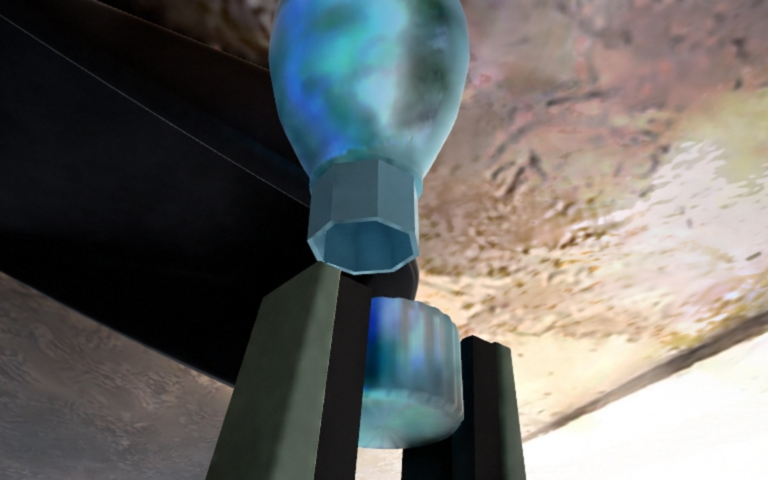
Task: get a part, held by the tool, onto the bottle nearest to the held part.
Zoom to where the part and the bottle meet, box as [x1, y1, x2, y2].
[220, 150, 540, 470]
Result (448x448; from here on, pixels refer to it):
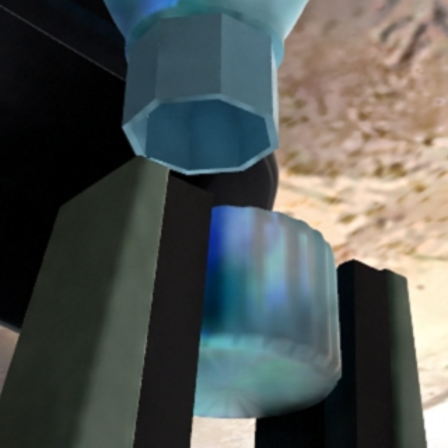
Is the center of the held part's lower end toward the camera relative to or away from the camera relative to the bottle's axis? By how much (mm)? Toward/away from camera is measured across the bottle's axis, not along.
away, 1.4 mm
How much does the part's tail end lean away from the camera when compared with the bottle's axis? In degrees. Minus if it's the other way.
-6
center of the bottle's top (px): (202, 137)
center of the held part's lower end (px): (231, 259)
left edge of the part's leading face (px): (127, 256)
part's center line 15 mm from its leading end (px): (229, 353)
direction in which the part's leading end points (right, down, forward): [0.02, -0.79, 0.61]
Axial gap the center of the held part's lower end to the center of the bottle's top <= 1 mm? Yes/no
no
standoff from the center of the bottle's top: 21.0 mm
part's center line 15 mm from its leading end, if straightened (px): (230, 356)
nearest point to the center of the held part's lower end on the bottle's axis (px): (198, 255)
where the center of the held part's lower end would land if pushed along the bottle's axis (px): (231, 142)
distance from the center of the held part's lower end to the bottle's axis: 5.2 mm
